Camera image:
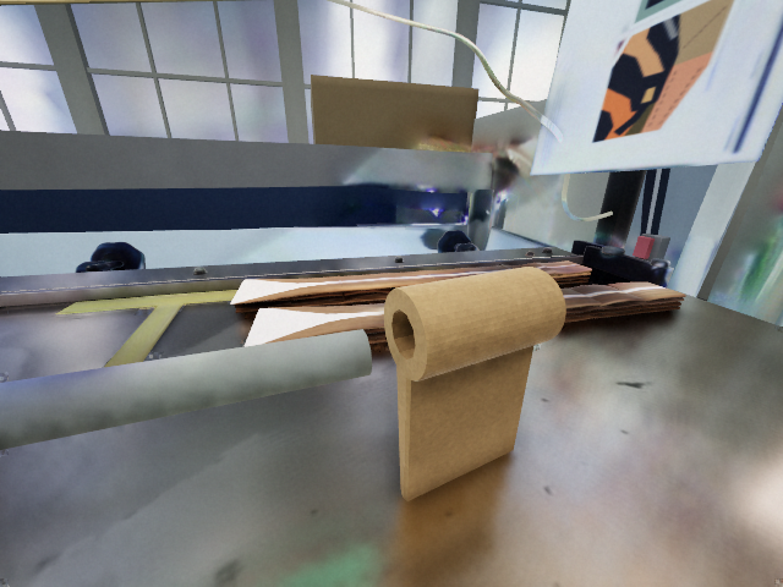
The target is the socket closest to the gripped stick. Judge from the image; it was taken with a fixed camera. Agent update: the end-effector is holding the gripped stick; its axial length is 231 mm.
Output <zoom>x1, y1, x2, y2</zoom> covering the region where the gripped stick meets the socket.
<zoom>160, 190, 460, 490</zoom>
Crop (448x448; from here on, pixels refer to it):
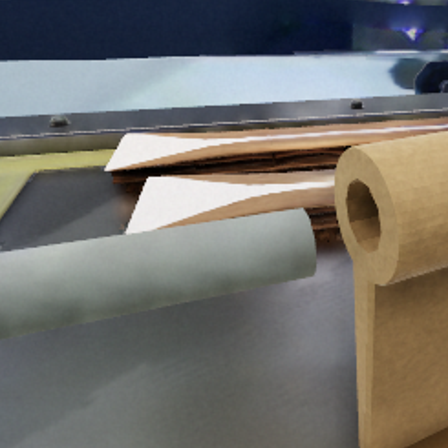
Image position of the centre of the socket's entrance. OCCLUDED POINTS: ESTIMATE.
(362, 215)
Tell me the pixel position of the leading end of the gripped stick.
(306, 242)
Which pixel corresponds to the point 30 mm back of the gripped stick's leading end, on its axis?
(128, 273)
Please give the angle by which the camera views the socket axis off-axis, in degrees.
66°
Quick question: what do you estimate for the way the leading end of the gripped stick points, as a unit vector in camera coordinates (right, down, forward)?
[0.94, -0.10, 0.34]
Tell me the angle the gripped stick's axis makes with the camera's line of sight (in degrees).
77°
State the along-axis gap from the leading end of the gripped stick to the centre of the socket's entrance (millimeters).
9.0 mm
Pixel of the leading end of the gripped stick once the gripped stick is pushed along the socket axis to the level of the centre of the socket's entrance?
(350, 232)
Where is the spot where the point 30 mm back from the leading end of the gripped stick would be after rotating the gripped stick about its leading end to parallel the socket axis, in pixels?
(128, 286)
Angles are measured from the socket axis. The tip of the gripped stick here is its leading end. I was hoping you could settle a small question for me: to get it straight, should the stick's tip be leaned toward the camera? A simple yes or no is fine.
No
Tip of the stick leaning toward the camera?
Yes
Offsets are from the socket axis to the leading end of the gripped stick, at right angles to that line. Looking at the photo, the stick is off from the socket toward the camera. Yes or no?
No
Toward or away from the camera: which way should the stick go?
Toward the camera
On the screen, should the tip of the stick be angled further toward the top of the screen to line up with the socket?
Yes
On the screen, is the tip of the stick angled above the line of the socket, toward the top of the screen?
No
